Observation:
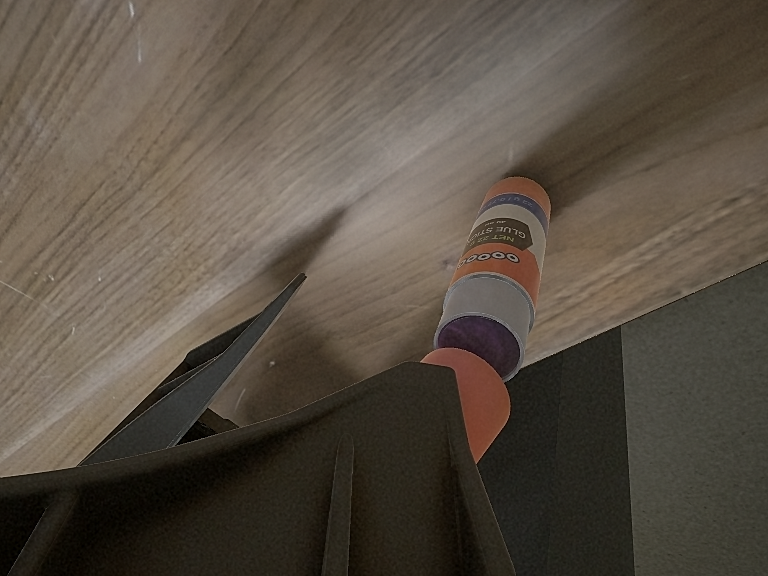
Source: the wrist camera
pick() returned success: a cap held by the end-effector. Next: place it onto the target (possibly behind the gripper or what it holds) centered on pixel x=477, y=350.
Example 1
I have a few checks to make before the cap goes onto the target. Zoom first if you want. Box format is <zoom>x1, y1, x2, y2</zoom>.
<zoom>380, 290, 580, 490</zoom>
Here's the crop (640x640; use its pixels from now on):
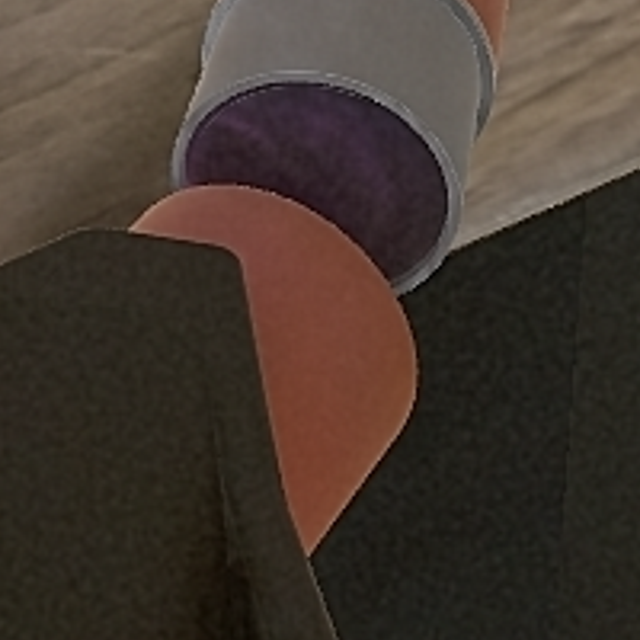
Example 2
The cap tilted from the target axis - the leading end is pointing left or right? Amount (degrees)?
right, 16.4 degrees
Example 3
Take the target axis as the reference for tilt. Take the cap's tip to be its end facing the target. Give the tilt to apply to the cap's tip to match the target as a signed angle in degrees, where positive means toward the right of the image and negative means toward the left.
-16.4°
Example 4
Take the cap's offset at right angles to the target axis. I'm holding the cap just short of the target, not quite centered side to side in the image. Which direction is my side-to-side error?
Leftward.
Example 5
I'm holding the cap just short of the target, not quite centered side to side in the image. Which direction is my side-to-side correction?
Rightward.
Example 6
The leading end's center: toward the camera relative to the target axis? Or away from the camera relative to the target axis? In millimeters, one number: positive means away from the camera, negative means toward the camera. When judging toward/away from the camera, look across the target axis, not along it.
+7.7
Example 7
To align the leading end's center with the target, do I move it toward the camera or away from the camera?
toward
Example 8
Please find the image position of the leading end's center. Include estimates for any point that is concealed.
(263, 329)
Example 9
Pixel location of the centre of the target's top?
(312, 195)
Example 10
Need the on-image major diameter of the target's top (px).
297 px
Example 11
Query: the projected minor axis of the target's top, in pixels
231 px
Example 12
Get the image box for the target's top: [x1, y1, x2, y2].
[169, 72, 461, 310]
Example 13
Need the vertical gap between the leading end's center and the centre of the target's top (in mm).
9.2 mm
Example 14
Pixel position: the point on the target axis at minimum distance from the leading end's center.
(293, 262)
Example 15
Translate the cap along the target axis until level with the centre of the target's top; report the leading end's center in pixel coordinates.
(282, 260)
